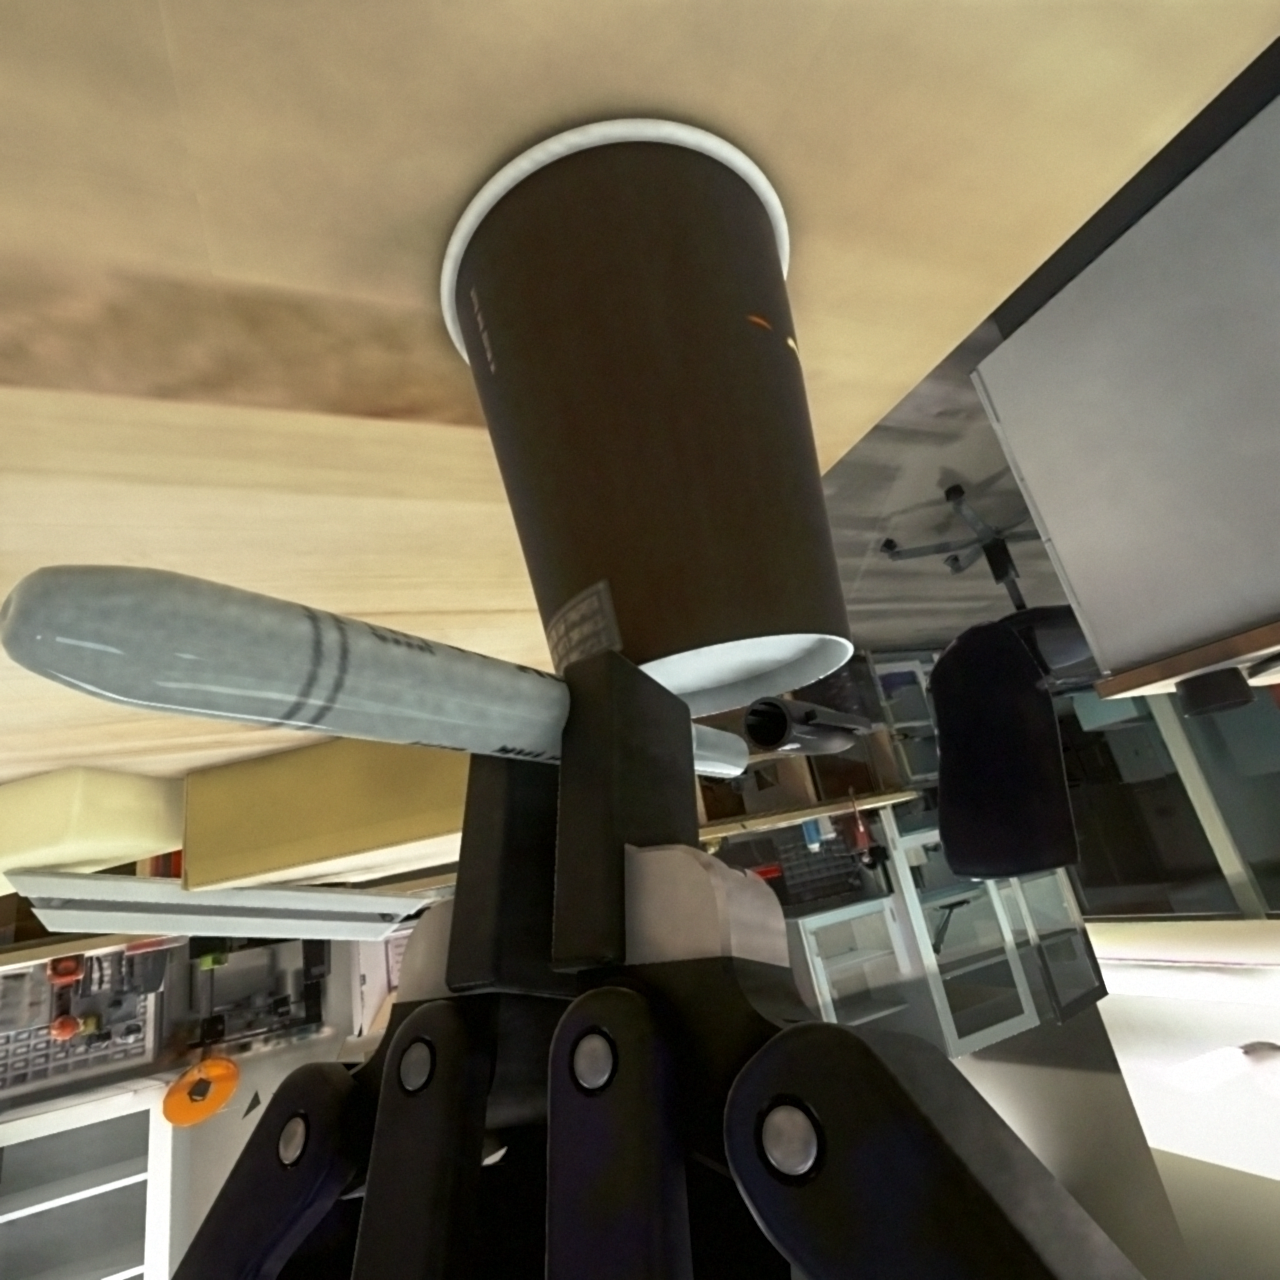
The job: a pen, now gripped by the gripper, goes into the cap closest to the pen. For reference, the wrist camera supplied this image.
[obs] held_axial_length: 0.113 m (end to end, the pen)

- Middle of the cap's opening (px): (766, 723)
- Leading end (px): (728, 755)
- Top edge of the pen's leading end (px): (730, 733)
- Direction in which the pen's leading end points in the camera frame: [0.52, 0.22, 0.82]
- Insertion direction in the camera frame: [0.61, 0.16, 0.77]
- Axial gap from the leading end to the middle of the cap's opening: 21 mm
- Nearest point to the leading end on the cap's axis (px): (719, 717)
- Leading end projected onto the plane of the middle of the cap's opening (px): (775, 757)
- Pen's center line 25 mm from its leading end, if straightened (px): (655, 751)
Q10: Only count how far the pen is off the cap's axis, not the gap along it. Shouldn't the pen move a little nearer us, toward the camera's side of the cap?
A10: No
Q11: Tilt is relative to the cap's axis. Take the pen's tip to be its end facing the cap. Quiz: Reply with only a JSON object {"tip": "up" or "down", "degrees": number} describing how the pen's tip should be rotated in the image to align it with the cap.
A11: {"tip": "up", "degrees": 4}
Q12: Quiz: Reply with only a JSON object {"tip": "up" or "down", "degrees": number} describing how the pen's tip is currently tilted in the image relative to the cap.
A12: {"tip": "down", "degrees": 4}
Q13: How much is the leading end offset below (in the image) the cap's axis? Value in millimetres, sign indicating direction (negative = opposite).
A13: 7
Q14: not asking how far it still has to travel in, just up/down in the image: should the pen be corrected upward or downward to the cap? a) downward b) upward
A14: b
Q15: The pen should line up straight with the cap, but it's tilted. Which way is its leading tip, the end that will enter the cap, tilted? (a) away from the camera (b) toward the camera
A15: a
